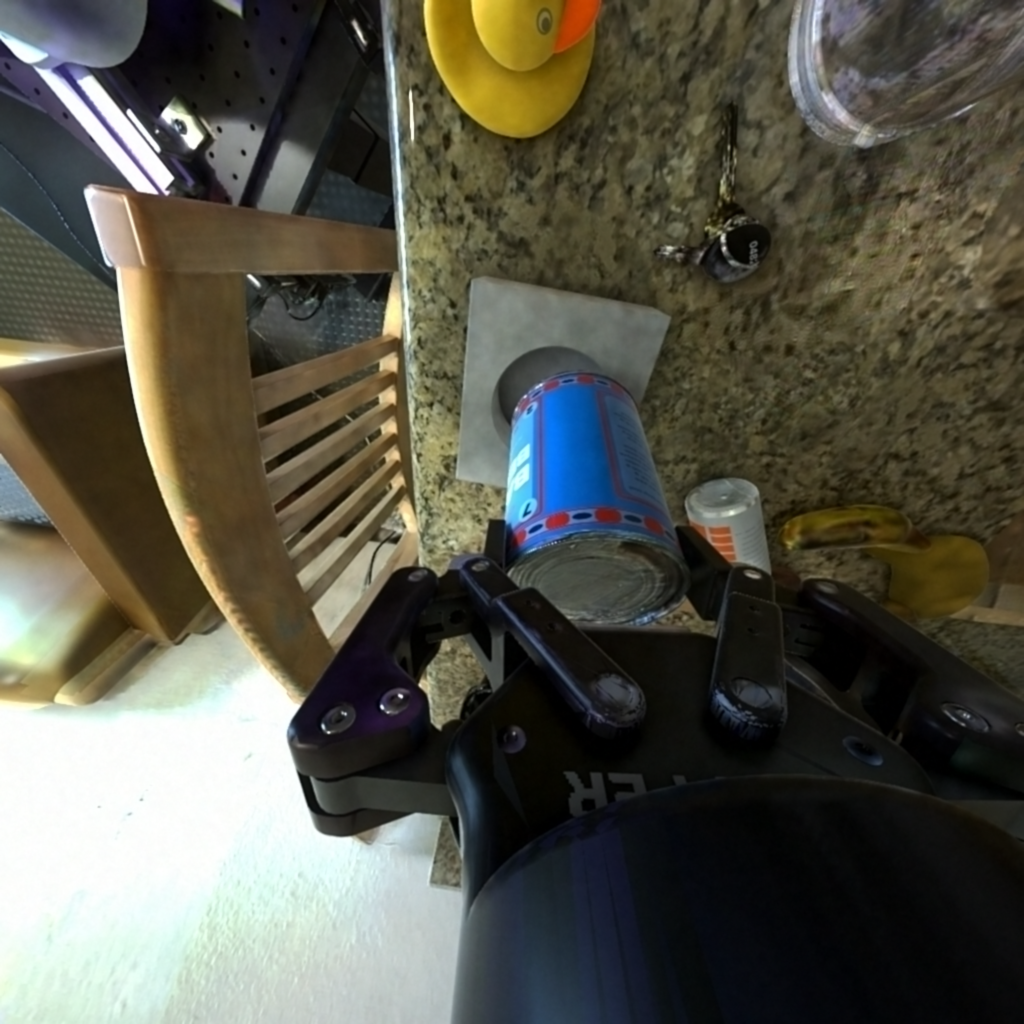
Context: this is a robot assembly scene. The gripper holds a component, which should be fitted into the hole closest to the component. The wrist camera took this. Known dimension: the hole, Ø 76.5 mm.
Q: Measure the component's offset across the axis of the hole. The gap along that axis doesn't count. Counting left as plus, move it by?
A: 13.0 mm
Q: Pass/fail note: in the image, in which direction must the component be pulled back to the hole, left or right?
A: Left
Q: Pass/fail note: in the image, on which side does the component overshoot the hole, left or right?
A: Right
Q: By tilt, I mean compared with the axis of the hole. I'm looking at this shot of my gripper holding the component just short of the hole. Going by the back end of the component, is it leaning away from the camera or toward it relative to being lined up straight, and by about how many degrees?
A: Away from the camera, 13.9°
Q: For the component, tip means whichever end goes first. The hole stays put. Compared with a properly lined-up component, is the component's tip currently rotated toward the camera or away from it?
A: The tip is rotated 13.9° toward the camera.
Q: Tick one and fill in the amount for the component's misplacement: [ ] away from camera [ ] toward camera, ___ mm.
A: Away from camera, 6.5 mm
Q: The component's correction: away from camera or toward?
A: Toward the camera.
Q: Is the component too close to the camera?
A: No.
